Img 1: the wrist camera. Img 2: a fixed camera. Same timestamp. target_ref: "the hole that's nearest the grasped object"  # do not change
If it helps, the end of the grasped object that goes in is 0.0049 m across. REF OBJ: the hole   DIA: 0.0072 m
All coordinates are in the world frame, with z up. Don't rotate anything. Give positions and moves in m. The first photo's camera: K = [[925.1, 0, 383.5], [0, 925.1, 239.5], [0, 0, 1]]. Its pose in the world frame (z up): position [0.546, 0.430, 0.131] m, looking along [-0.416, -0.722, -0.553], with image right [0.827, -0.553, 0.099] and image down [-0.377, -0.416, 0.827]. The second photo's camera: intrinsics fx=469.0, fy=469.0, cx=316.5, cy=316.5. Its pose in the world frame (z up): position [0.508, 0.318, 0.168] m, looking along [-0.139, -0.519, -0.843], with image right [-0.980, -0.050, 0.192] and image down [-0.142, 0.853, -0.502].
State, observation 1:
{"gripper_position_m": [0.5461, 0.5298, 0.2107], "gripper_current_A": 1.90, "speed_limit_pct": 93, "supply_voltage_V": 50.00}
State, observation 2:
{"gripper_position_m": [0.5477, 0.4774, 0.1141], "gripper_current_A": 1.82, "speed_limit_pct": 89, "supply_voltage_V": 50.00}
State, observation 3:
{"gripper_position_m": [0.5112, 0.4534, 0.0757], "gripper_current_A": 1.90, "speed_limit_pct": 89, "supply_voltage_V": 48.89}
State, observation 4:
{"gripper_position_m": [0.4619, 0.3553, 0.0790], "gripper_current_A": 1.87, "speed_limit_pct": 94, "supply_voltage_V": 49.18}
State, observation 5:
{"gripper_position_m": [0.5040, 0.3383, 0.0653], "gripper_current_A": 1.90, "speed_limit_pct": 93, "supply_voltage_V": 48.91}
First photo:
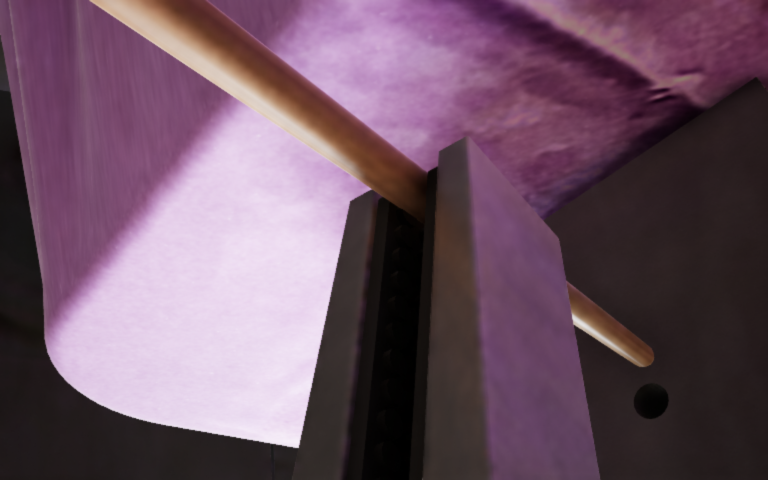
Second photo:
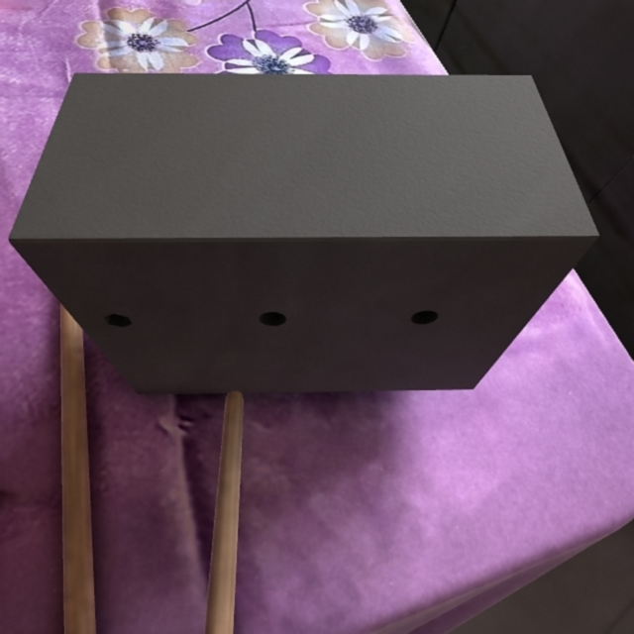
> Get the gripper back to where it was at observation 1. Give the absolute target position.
[0.5461, 0.5298, 0.2107]
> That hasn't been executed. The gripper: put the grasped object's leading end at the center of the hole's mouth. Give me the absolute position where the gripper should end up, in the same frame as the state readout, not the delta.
[0.4972, 0.3165, 0.0643]
